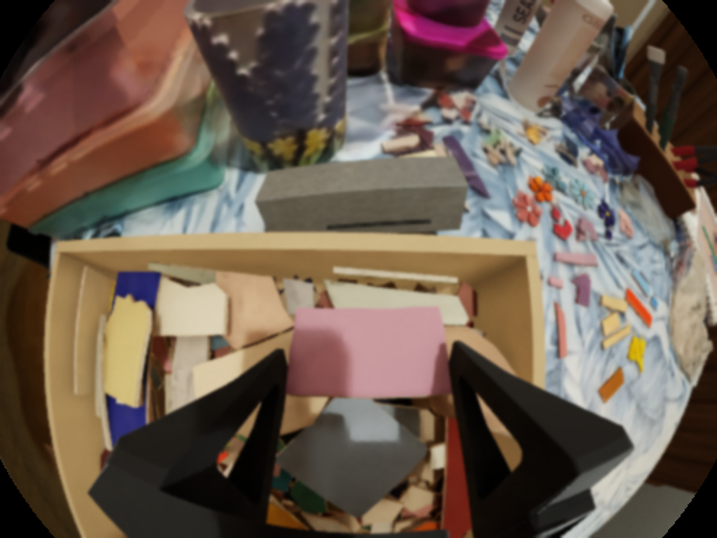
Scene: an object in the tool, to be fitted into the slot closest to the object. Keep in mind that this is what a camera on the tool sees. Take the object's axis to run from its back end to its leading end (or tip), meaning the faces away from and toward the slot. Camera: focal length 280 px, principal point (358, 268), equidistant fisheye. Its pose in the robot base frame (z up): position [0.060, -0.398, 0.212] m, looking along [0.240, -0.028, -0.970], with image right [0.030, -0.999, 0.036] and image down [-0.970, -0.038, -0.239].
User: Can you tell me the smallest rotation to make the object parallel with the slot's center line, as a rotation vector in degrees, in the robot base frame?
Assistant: [0, 1, 0]
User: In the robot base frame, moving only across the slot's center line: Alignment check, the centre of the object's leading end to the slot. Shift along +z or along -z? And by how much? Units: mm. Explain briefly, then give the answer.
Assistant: Move right ≈ 7.5 mm, along [0.05, -0.99, 0.10]
Move farther from the camera ≈ 9.5 mm, along [-0.41, -0.11, -0.90]
z: 7.5 × 0.1 + 9.5 × -0.9 = -7.8 mm
Answer: -z, 7.8 mm
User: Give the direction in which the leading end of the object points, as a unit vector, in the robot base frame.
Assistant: [0.92, 0.00, -0.40]
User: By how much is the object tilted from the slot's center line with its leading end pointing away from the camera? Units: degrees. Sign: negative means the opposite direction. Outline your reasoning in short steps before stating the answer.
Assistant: Leading end at (367, 309)
30 mm back along its center line: (368, 370)
If it were straight, that would be at (367, 369)
The difference has a component of 0.4 px farther from the camera
At about 0.72 px/mm, that's 0.4 / 0.72 = 0.6 mm
Its back end leans asin(0.6 / 30) = 1° that way, so its leading end points closer to the camera
Answer: -1
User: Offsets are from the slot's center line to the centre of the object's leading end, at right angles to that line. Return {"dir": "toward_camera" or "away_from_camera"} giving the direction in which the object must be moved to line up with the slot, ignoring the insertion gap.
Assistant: {"dir": "away_from_camera"}
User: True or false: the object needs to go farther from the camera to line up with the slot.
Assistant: True
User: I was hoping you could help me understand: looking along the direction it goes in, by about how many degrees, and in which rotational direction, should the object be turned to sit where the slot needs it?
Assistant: 4° counterclockwise
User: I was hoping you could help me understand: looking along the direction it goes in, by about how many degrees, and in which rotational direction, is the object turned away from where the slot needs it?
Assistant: 4° clockwise
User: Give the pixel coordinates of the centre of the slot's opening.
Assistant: (378, 224)
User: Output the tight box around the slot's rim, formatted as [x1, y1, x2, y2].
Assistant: [325, 219, 431, 230]
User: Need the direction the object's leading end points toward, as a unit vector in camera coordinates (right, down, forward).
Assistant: [0.01, -0.79, 0.61]
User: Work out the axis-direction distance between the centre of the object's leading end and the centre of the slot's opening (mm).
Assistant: 69.2 mm
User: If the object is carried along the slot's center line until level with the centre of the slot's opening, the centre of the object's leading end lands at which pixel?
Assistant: (366, 213)
